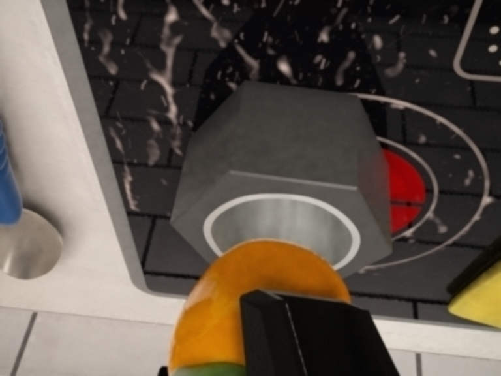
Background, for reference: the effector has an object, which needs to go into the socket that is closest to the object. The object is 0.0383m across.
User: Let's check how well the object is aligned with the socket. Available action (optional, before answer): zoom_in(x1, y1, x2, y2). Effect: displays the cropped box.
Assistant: zoom_in(130, 76, 430, 376)
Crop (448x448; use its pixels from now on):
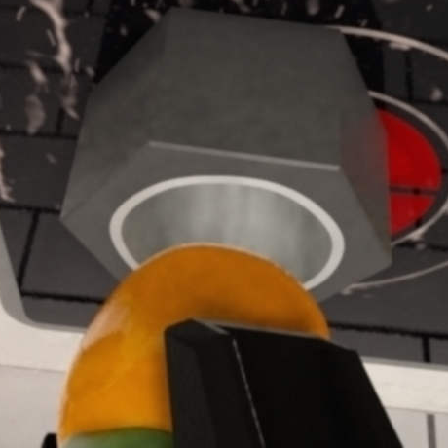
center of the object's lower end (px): (230, 303)
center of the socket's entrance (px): (225, 244)
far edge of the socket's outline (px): (221, 296)
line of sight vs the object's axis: 51°
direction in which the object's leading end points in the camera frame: [0.30, -0.63, 0.72]
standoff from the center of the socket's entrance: 18.3 mm
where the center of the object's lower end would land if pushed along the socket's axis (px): (238, 211)
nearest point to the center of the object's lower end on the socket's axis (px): (217, 333)
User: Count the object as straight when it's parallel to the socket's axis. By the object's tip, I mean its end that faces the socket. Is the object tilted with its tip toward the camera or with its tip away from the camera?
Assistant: It's tilted 11° with its tip away from the camera.
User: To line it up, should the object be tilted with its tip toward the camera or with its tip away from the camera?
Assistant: Tilt it 11° with its tip toward the camera.
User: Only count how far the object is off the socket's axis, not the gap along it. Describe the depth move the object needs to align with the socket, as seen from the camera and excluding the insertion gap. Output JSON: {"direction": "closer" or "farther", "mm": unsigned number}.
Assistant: {"direction": "farther", "mm": 11.2}
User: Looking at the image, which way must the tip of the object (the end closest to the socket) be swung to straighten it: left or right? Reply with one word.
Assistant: left
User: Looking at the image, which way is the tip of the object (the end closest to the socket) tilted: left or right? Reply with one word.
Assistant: right
